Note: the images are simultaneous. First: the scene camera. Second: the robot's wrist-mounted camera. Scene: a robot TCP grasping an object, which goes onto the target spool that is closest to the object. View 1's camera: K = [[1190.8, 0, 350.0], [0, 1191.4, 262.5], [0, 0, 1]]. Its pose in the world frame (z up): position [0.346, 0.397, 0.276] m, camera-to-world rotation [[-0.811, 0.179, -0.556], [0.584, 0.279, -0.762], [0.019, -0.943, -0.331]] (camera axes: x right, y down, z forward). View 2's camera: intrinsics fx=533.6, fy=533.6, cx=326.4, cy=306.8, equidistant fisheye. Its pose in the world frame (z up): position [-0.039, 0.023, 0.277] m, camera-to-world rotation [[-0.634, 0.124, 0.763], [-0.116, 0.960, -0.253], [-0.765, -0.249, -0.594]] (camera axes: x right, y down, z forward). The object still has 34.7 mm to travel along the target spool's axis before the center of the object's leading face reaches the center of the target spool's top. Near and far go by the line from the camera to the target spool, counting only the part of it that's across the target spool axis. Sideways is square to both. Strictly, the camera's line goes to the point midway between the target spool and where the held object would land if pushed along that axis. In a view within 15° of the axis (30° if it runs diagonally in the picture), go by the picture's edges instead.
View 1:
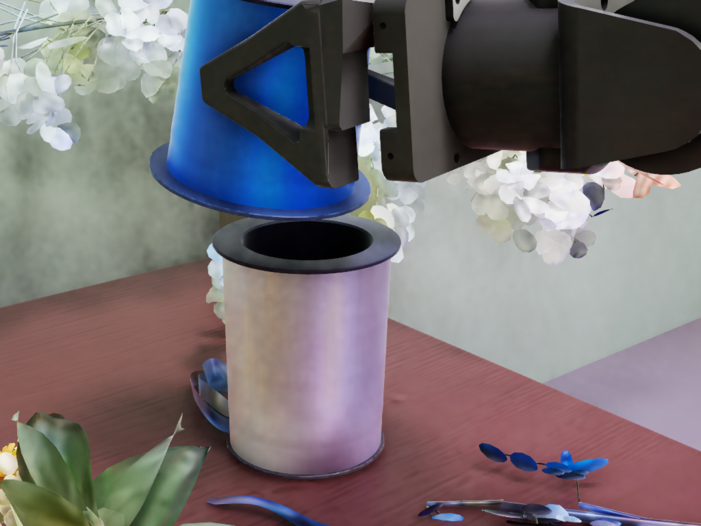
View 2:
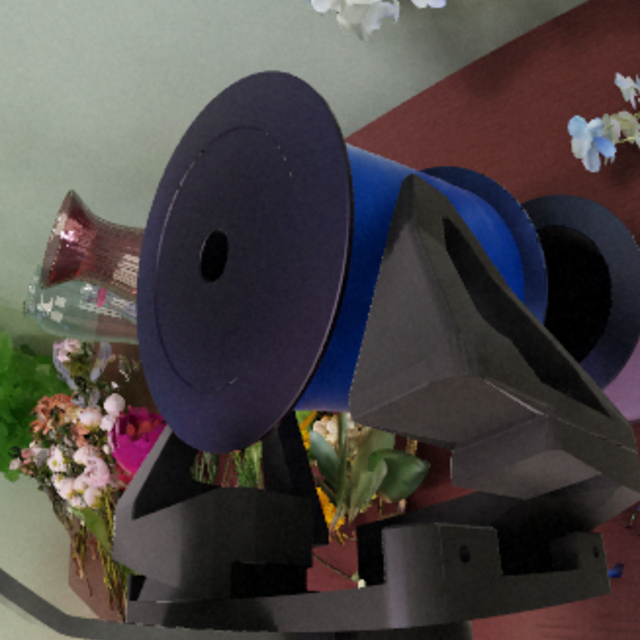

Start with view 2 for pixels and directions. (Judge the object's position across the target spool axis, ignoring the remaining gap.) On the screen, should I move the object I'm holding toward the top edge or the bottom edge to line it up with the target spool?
top

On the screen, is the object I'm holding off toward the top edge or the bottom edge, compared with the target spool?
bottom

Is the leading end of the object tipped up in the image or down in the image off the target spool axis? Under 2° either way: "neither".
Up

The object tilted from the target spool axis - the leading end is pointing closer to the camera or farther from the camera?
Farther

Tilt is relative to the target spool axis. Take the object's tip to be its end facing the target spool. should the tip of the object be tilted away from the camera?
no

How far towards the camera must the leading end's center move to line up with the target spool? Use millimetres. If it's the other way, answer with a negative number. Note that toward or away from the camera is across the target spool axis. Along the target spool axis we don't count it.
22.2

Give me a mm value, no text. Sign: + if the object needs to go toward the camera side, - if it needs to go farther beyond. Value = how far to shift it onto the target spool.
22.2
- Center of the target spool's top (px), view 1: [307, 238]
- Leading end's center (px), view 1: [260, 176]
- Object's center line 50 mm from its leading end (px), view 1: [275, 65]
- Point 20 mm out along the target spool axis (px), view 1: [307, 196]
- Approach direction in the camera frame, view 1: [-0.02, 0.94, 0.33]
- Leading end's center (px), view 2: [424, 297]
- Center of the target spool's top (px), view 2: [538, 300]
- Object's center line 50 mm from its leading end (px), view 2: [320, 276]
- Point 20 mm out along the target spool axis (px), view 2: [511, 285]
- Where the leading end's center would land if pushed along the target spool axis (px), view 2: [478, 320]
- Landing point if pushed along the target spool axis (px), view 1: [261, 251]

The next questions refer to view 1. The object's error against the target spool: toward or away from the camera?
Toward
